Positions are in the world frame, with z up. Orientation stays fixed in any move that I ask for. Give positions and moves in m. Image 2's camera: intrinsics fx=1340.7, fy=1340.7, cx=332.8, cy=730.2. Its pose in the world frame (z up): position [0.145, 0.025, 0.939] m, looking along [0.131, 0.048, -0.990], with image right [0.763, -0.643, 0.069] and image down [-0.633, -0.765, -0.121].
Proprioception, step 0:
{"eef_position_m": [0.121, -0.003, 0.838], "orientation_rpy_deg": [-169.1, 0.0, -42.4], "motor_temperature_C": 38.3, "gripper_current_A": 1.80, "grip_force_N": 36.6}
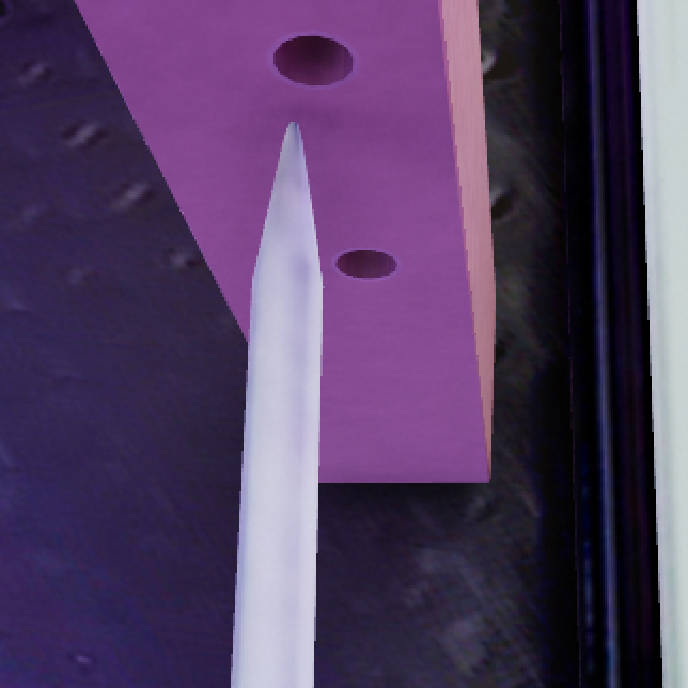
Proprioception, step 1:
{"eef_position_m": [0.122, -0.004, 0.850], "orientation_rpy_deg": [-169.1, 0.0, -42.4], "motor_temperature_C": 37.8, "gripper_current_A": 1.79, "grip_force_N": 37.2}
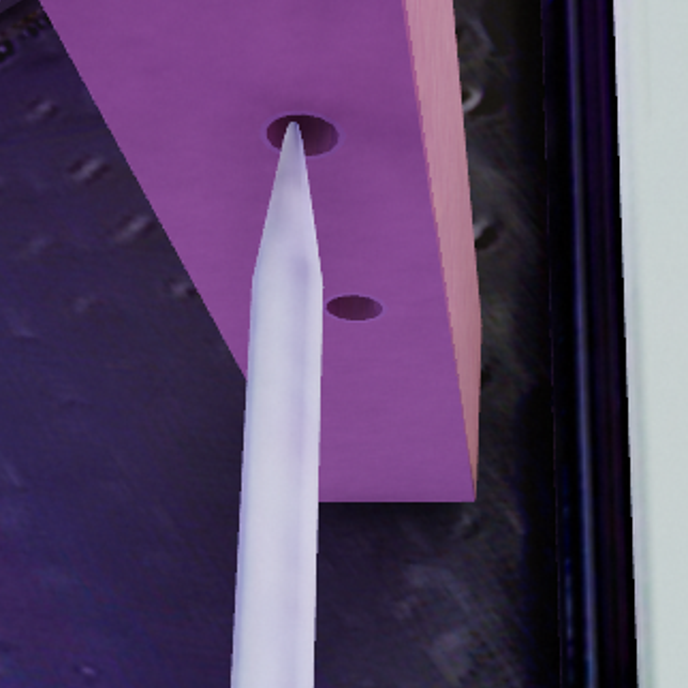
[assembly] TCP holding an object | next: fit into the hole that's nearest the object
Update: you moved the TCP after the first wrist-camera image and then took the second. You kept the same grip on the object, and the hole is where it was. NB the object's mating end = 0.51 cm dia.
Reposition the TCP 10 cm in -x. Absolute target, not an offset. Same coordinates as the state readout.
[0.022, -0.004, 0.850]

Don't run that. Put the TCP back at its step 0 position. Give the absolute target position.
[0.121, -0.003, 0.838]
